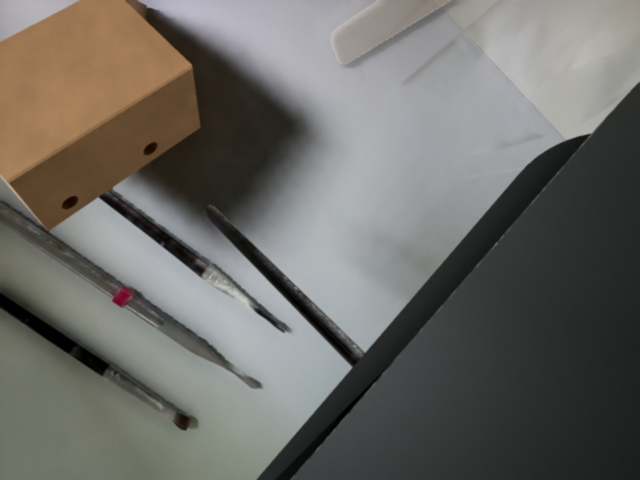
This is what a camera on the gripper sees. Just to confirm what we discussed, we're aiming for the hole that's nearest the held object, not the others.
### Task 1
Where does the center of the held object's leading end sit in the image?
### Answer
(206, 208)
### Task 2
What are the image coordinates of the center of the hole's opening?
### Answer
(150, 148)
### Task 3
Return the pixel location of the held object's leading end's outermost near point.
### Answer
(204, 205)
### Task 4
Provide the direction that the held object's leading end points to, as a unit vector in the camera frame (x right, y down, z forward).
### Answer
[-0.68, -0.62, 0.39]
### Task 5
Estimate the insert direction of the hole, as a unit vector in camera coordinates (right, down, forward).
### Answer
[-0.70, -0.69, 0.21]
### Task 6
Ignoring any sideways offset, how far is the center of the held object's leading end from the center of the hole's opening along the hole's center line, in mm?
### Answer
27.5 mm
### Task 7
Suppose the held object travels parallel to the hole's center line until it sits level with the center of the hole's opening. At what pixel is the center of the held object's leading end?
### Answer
(147, 146)
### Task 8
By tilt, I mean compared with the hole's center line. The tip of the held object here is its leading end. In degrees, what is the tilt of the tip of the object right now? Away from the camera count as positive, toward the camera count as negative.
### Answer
+11°
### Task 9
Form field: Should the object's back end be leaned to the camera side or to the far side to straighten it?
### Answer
The back end should be leaned 11° to the far side.
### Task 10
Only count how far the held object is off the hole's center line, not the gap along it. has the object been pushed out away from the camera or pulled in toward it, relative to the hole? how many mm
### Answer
pulled in toward the camera, 2.3 mm
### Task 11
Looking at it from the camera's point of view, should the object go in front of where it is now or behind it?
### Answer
behind
